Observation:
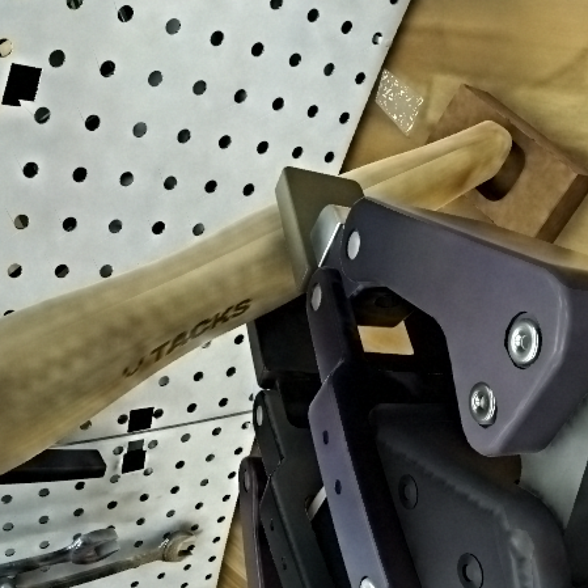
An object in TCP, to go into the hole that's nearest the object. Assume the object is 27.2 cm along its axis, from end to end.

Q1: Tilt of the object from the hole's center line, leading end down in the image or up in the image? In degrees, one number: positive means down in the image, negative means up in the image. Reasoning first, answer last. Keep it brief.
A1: Leading end at (487, 149)
50 mm back along its center line: (443, 171)
If it were straight, that would be at (422, 136)
The difference has a component of 29.7 px down in the image
At about 2.58 px/mm, that's 29.7 / 2.58 = 11.5 mm
Its back end leans asin(11.5 / 50) = 13° that way, so its leading end points up in the image
So: -13

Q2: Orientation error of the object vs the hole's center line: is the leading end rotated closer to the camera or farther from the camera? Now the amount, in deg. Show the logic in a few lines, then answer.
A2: Leading end at (487, 149)
50 mm back along its center line: (443, 171)
If it were straight, that would be at (422, 136)
The difference has a component of 23.3 px closer to the camera
At about 2.06 px/mm, that's 23.3 / 2.06 = 11.3 mm
Its back end leans asin(11.3 / 50) = 13° that way, so its leading end points farther from the camera
So: 13° farther
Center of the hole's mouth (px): (498, 169)
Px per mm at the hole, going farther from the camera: 1.8
